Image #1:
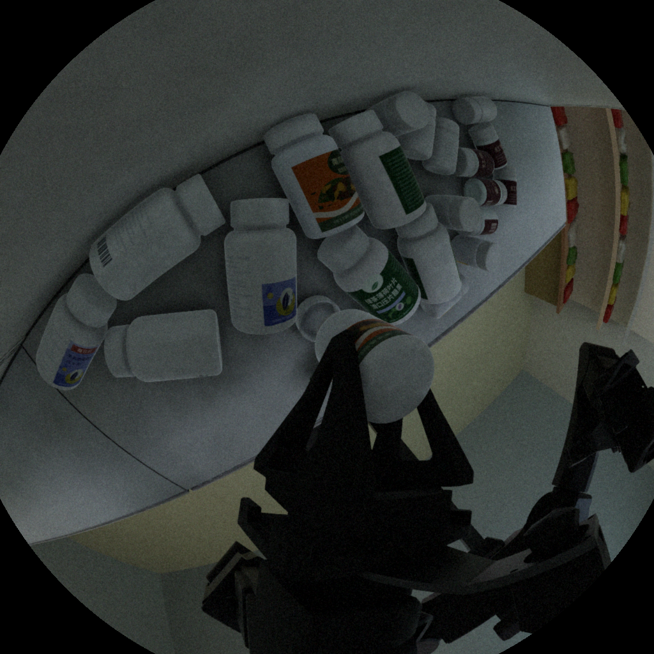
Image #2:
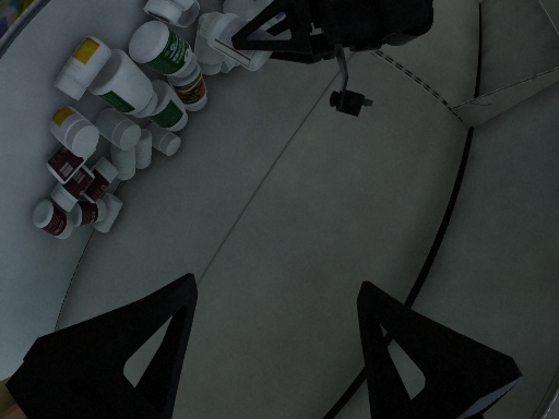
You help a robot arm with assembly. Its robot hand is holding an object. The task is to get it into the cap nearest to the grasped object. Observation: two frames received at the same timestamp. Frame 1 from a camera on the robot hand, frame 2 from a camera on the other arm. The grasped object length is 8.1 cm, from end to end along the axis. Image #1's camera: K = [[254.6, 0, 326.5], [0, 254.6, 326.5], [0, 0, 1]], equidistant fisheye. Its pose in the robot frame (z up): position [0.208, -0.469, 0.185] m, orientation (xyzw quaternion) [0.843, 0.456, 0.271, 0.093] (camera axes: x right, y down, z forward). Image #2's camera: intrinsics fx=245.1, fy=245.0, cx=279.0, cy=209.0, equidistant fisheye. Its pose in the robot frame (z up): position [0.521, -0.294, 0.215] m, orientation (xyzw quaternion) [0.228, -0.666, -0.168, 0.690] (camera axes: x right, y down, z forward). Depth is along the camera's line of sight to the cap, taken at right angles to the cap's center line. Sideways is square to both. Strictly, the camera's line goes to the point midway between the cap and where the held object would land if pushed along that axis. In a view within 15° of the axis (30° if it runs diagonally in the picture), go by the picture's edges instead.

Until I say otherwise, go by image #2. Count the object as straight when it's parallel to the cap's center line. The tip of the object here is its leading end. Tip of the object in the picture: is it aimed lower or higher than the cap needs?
higher

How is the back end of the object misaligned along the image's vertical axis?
Tilted down

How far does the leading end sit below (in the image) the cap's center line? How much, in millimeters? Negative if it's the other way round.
4.3

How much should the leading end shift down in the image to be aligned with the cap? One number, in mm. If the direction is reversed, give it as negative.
-4.3

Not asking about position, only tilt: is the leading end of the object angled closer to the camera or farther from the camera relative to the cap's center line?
closer

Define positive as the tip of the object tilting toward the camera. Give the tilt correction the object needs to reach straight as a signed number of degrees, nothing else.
-5.7
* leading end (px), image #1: (337, 334)
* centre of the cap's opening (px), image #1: (321, 322)
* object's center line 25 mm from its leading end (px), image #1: (351, 346)
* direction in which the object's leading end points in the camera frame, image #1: [-0.33, -0.27, 0.90]
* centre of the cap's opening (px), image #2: (188, 13)
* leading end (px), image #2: (209, 23)
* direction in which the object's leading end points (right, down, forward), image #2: [-0.81, -0.57, -0.16]
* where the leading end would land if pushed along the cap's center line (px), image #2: (188, 16)
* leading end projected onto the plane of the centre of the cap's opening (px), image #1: (320, 316)
